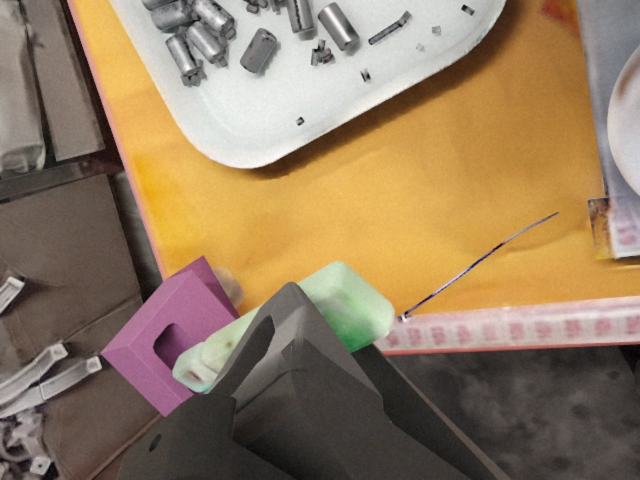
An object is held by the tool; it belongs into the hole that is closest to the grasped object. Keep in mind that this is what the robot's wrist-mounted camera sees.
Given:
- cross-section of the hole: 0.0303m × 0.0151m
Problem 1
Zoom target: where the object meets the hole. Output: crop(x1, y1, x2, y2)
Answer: crop(30, 150, 360, 480)
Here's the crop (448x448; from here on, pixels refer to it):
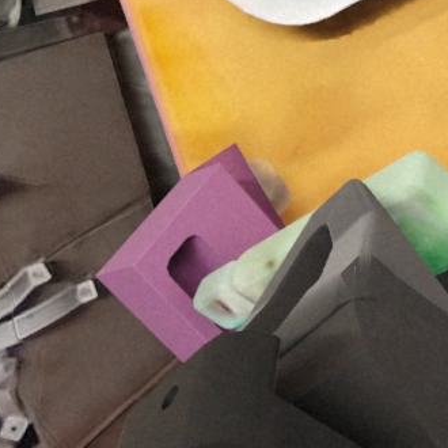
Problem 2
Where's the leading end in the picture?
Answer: (230, 316)
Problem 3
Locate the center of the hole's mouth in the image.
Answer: (214, 286)
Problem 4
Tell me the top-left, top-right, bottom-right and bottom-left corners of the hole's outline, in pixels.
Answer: (194, 228), (262, 302), (234, 344), (161, 268)
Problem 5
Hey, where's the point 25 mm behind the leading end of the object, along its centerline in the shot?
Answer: (286, 286)
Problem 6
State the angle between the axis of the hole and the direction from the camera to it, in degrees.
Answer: 35
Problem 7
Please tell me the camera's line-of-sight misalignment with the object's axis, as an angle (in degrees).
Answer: 38
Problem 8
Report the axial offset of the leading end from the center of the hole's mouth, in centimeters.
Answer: 0.7
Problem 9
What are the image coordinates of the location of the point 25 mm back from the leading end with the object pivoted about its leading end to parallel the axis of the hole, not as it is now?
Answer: (289, 306)
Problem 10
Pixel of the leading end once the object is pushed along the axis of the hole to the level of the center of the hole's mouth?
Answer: (216, 318)
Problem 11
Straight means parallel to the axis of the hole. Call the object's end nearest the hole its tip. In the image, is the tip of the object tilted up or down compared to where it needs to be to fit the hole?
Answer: down
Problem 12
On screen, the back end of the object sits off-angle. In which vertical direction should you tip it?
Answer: Down
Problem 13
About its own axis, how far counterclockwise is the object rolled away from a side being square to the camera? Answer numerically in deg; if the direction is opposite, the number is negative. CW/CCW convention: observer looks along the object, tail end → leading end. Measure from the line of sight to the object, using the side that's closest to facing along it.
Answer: 35
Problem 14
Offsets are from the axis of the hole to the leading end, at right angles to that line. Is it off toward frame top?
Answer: No
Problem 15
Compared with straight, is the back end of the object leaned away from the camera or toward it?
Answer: Away from the camera
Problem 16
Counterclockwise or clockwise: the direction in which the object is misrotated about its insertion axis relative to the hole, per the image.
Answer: counterclockwise
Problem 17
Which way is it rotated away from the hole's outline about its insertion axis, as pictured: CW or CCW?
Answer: CCW
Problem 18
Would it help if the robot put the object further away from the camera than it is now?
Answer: Yes
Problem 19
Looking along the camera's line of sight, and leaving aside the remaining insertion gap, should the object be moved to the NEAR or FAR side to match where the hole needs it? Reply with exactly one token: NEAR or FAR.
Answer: FAR
